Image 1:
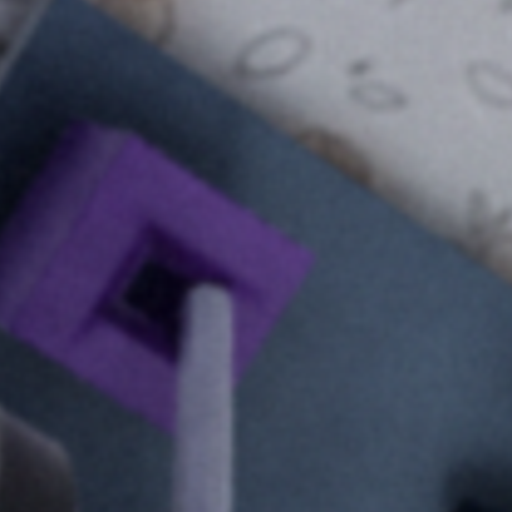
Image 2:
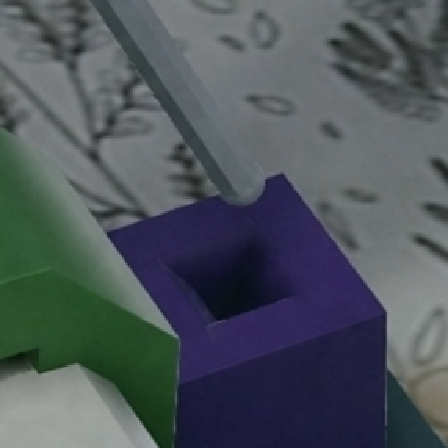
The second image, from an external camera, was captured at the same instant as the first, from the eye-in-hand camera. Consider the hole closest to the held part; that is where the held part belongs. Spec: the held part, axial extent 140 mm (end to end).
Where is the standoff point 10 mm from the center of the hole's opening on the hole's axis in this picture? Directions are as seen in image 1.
(184, 304)
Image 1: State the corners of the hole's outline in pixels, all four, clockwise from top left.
(150, 224), (230, 277), (177, 361), (96, 309)
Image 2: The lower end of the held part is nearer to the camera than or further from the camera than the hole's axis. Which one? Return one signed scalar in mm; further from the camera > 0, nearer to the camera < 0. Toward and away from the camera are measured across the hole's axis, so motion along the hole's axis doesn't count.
-0.3
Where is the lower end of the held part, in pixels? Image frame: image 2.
(249, 195)
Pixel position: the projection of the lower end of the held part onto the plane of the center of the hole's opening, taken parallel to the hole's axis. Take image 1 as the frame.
(181, 286)
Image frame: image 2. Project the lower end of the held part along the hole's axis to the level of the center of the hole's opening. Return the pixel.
(249, 277)
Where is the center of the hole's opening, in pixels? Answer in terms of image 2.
(230, 275)
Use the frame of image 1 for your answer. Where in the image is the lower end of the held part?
(206, 298)
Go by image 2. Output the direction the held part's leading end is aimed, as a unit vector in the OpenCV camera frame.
[0.42, 0.53, 0.74]
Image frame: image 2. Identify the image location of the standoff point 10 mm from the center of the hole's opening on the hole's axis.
(229, 208)
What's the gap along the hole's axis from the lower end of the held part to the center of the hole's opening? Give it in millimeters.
12.3 mm
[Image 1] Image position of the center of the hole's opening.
(163, 293)
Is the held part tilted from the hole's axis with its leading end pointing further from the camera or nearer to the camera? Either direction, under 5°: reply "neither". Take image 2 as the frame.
Further
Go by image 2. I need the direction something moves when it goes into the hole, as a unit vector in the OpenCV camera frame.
[0.04, 0.71, 0.70]
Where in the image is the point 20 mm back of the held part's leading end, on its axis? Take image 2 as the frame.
(178, 90)
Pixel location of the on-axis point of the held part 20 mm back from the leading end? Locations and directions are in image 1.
(204, 387)
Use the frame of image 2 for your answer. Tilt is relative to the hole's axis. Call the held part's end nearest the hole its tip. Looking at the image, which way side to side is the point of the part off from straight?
Right
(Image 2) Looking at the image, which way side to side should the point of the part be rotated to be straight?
Left
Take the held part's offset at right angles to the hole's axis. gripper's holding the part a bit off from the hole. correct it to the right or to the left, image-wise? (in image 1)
to the left
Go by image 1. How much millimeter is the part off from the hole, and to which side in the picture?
2.0 mm to the right
